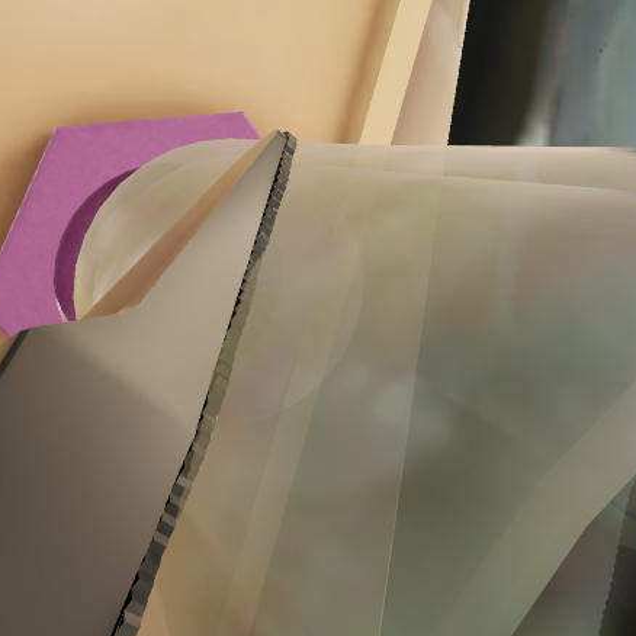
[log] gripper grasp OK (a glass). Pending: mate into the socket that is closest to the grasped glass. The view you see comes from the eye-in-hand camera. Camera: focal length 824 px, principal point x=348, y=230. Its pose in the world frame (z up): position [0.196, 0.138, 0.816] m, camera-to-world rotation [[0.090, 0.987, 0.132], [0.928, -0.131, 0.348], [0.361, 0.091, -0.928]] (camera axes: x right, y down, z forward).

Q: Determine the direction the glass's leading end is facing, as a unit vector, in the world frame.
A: [-0.05, -0.01, -1.00]
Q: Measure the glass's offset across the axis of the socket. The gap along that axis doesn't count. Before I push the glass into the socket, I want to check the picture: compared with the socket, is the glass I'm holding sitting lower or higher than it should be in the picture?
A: higher
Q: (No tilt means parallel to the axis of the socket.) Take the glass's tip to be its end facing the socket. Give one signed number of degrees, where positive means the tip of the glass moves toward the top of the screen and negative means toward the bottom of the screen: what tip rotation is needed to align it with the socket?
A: -3
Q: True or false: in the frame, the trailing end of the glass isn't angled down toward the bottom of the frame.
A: False
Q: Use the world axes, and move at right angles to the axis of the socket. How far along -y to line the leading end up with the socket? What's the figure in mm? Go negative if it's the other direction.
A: 0
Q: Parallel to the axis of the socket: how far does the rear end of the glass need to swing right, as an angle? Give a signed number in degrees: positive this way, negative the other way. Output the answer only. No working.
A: -1
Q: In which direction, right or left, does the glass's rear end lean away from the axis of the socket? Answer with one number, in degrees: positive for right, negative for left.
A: +1
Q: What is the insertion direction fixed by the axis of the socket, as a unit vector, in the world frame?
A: [0.00, 0.00, -1.00]
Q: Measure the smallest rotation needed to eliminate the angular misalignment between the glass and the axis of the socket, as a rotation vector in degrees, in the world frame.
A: [1, -3, 0]
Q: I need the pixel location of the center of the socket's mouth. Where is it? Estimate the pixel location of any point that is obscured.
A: x=173, y=275
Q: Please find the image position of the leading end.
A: x=229, y=287
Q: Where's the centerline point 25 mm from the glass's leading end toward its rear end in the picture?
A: x=263, y=317
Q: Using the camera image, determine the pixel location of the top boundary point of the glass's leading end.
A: x=229, y=138
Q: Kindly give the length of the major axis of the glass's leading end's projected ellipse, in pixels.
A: 300
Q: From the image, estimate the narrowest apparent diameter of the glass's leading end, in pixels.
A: 281
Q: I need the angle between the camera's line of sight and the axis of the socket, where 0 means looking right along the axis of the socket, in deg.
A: 12
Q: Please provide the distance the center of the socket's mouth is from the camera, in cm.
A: 24.4 cm
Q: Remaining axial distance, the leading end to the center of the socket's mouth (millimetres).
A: Can't tell exactly when looking along the axis: about 65 to 90 mm. A side view would help.
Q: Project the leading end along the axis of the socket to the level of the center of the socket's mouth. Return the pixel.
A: x=169, y=246
